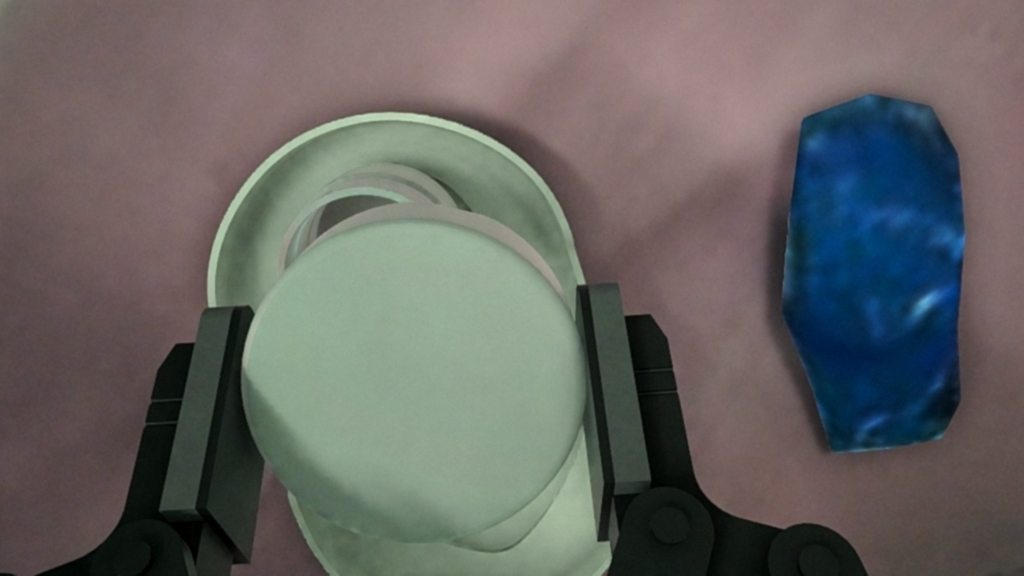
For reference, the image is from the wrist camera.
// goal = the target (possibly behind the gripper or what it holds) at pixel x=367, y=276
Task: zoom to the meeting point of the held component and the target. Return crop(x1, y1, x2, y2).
crop(180, 76, 680, 576)
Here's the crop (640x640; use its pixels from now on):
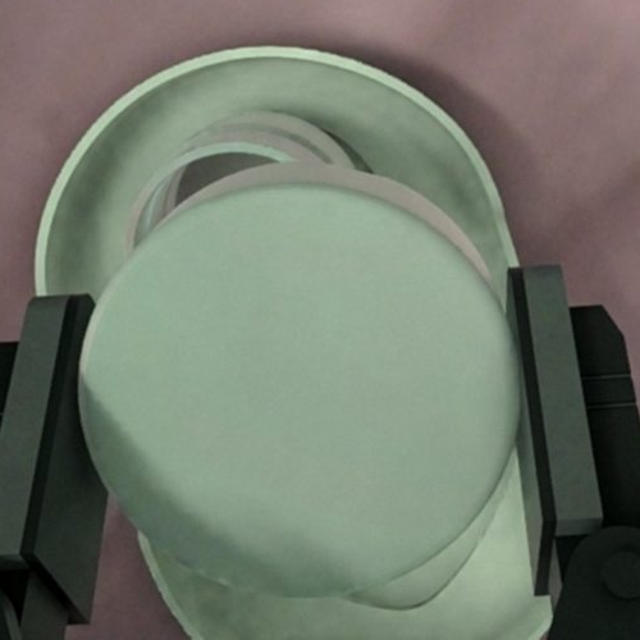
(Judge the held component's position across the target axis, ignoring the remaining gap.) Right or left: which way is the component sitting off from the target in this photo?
right
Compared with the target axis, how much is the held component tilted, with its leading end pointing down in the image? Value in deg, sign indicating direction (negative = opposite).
0
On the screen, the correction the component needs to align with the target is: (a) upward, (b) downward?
(b) downward
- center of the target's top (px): [239, 256]
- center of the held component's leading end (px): [311, 355]
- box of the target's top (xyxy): [125, 143, 352, 365]
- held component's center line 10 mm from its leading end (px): [305, 379]
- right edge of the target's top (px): [355, 256]
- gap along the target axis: 64.4 mm
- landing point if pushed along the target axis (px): [336, 251]
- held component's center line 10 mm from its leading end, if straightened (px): [305, 379]
